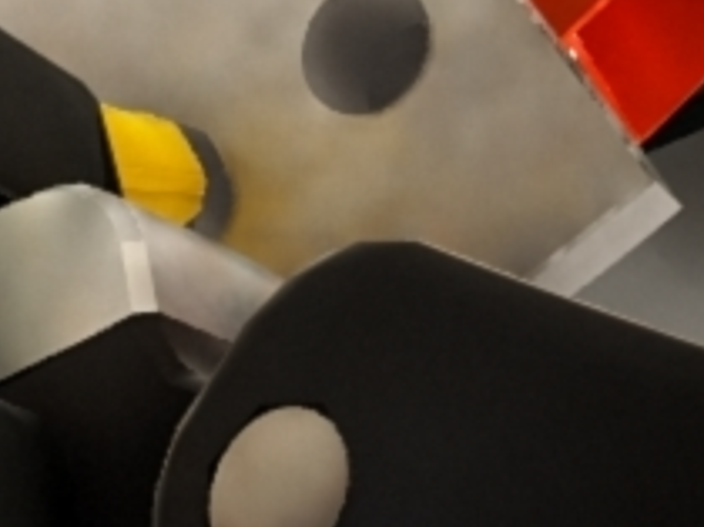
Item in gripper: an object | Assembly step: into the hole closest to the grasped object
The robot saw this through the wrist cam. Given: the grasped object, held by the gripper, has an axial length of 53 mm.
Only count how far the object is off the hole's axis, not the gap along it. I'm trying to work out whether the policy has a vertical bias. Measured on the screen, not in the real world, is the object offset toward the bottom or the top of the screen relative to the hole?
Top
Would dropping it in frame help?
Yes
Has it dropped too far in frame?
No
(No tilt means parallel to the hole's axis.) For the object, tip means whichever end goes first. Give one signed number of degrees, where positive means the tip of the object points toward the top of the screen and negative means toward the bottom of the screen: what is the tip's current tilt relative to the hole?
5.4
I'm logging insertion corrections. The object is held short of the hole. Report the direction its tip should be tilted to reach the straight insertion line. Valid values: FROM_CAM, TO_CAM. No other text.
TO_CAM
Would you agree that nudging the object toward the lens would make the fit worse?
No
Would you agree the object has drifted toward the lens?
No
